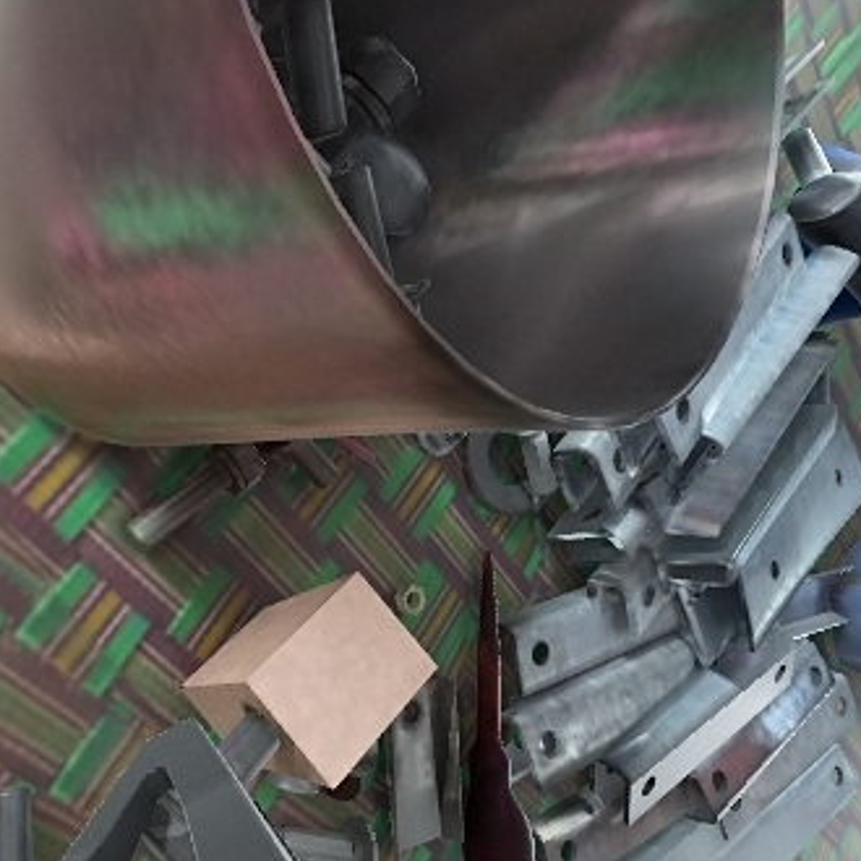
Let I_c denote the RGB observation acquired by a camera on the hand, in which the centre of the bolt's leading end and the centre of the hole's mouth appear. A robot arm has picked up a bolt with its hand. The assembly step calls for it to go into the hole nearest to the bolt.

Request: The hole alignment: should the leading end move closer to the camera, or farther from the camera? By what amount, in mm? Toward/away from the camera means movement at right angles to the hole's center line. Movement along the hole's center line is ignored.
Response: Hard to tell from this view: probably between 3.0 mm farther and 14.0 mm farther. I'd look again from closer, or from another side.
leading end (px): (265, 726)
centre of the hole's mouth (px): (262, 724)
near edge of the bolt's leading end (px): (270, 720)
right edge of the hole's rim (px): (281, 745)
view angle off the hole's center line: 76°
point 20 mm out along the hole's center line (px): (204, 784)
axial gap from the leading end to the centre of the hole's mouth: 1.5 mm
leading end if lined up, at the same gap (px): (258, 728)
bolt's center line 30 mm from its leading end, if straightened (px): (171, 823)
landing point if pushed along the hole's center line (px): (270, 721)
